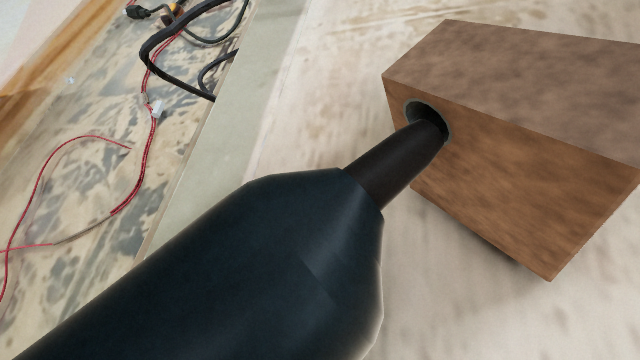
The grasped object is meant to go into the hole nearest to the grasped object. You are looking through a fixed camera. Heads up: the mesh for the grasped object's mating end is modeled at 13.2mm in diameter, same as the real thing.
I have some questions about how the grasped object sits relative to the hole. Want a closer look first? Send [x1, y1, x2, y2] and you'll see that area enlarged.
[270, 40, 530, 300]
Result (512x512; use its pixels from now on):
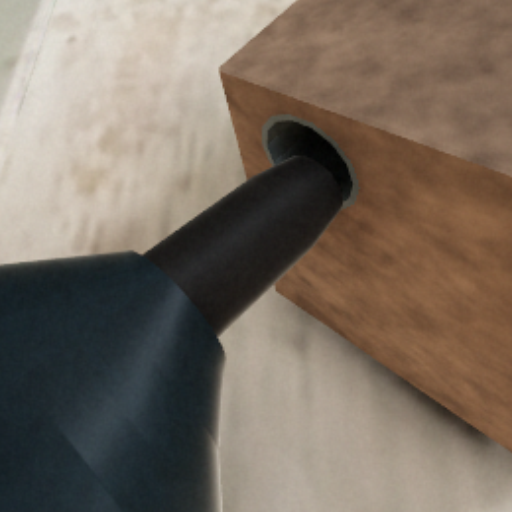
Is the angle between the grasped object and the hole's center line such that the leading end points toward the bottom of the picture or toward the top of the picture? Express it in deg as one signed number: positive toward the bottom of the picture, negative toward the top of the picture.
+3
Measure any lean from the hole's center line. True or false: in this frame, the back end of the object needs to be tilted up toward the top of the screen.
False
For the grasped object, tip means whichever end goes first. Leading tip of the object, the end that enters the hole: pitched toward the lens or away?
Away
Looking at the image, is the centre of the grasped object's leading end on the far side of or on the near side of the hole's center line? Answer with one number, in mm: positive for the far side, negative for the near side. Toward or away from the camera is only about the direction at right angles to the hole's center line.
-0.6
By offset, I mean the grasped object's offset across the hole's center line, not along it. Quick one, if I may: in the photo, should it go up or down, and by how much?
Up, 2.8 mm
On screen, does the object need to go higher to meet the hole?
Yes
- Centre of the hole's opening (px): [307, 163]
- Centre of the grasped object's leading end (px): [313, 185]
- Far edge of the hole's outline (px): [288, 181]
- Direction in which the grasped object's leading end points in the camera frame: [0.78, -0.61, 0.16]
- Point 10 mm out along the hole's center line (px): [256, 209]
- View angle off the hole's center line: 61 deg
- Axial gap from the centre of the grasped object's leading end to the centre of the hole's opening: 2.1 mm
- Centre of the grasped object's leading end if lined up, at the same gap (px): [296, 173]
